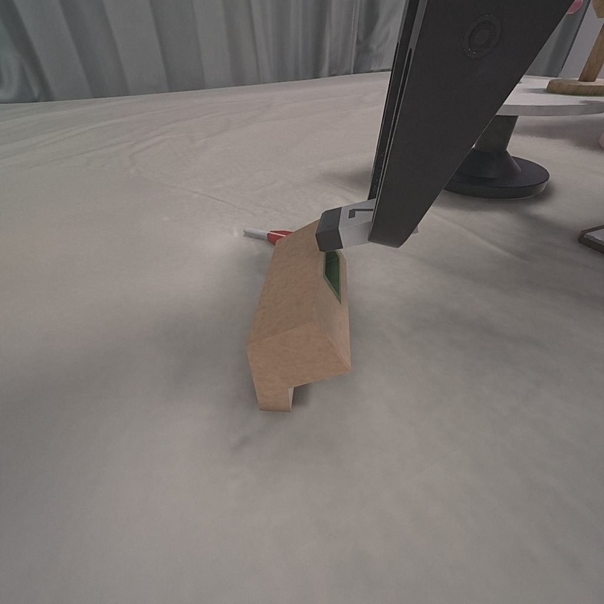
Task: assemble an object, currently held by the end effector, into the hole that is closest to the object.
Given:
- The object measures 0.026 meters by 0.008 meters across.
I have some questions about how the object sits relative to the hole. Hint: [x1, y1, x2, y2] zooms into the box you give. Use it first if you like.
[190, 120, 380, 310]
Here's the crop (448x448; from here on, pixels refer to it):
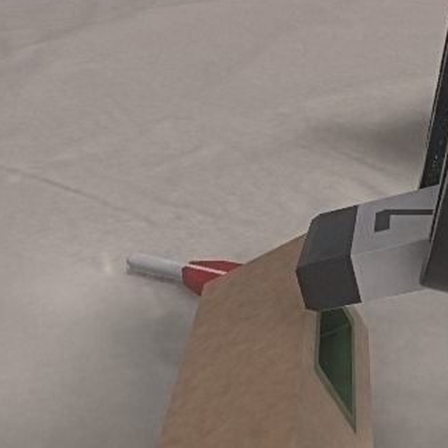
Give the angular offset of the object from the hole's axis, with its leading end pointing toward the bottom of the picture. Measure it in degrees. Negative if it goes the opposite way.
-13
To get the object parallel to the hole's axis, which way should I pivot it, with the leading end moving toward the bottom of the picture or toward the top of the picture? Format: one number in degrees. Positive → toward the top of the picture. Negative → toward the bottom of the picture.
-13
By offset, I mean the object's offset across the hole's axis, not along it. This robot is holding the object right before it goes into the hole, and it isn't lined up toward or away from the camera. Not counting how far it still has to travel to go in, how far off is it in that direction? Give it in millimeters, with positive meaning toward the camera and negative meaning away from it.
+13.6 mm
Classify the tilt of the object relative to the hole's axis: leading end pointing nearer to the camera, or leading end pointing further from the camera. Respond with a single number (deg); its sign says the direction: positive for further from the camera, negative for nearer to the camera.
-4
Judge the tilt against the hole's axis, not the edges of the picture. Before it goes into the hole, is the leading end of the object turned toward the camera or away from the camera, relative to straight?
toward
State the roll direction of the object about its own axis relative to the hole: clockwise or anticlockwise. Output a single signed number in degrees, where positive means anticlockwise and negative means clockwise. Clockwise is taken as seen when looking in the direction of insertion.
-8
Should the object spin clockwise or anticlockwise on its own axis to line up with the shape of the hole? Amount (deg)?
anticlockwise, 8°
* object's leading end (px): (307, 262)
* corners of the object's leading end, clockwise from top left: (310, 216), (320, 256), (305, 314), (292, 268)
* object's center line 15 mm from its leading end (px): (396, 241)
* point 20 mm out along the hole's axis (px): (436, 299)
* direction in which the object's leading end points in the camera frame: [-0.95, 0.16, 0.28]
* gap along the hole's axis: 4.6 mm
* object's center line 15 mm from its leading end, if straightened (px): (390, 222)
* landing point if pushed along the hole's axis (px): (284, 273)
